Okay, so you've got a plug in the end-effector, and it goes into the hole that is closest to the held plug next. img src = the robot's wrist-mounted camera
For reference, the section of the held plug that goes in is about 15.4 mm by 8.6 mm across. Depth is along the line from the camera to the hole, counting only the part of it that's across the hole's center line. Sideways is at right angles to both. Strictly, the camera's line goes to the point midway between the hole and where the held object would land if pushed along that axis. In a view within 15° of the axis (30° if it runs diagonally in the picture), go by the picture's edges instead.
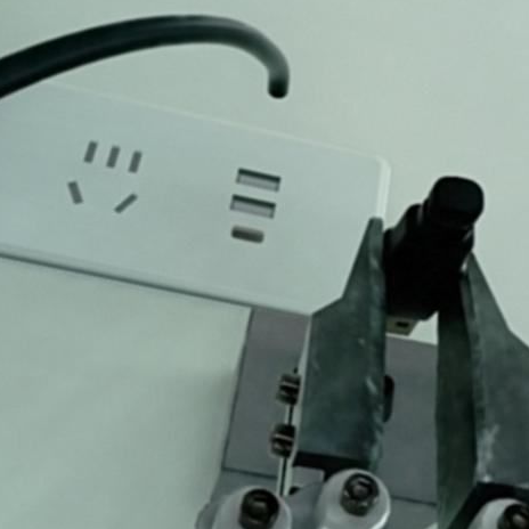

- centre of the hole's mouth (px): (353, 393)
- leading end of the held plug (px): (382, 323)
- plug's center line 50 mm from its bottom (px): (453, 206)
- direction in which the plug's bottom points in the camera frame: [-0.23, 0.42, 0.88]
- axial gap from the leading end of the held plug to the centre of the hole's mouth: 0.0179 m
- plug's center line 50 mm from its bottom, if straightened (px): (453, 204)
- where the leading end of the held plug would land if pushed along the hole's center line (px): (364, 353)
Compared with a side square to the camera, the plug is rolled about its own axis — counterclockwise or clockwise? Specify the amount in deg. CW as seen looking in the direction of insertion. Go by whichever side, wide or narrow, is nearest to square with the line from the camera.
counterclockwise, 25°
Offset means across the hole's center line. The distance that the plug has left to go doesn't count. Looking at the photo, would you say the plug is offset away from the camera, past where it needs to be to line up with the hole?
Yes
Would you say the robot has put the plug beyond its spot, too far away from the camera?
Yes
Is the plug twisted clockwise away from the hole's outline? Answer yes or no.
No
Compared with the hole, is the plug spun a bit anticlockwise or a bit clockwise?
anticlockwise
